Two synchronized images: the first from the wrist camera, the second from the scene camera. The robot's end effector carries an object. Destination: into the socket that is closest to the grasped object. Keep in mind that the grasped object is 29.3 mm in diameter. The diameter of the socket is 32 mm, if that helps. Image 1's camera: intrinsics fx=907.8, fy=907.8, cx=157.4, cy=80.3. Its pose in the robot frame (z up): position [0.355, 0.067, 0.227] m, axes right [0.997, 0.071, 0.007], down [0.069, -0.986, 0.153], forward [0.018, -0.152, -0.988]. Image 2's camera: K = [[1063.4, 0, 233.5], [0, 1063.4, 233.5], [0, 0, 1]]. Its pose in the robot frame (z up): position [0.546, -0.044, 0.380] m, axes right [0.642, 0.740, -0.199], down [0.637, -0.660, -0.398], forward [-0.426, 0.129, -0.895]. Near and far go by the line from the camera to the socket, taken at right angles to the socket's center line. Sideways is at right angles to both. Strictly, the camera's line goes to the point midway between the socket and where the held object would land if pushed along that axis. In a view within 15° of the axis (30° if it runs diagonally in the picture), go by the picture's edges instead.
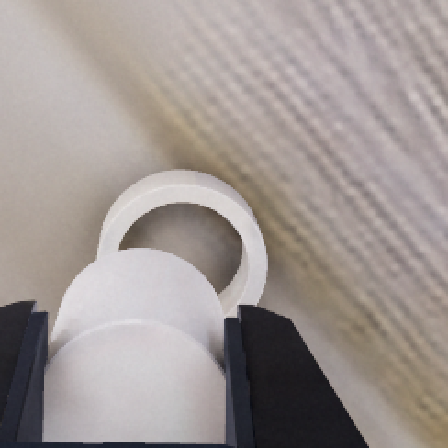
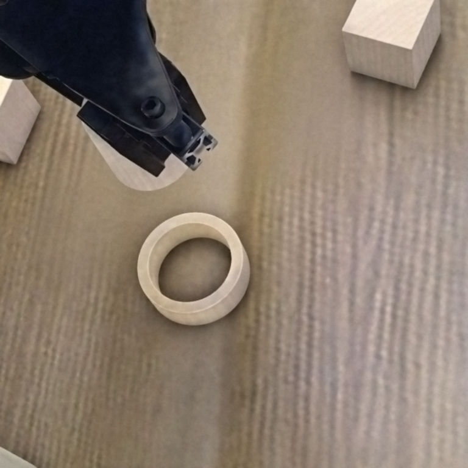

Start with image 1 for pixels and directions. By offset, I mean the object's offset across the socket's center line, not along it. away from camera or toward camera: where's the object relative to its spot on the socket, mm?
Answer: toward camera, 12 mm
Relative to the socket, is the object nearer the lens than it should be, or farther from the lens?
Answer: Nearer
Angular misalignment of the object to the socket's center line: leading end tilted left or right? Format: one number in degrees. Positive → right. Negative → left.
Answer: +1
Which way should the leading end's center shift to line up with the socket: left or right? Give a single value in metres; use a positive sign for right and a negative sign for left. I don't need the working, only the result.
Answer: +0.009
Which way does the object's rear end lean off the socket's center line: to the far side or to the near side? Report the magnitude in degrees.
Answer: 0°
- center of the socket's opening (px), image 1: (182, 267)
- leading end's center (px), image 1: (141, 327)
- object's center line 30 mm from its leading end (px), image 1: (134, 415)
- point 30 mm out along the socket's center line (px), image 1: (186, 318)
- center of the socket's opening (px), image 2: (189, 261)
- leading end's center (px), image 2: (152, 152)
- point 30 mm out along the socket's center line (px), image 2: (169, 229)
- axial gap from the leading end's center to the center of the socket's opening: 0.061 m
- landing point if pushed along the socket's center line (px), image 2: (194, 225)
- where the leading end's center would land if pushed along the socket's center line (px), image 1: (144, 221)
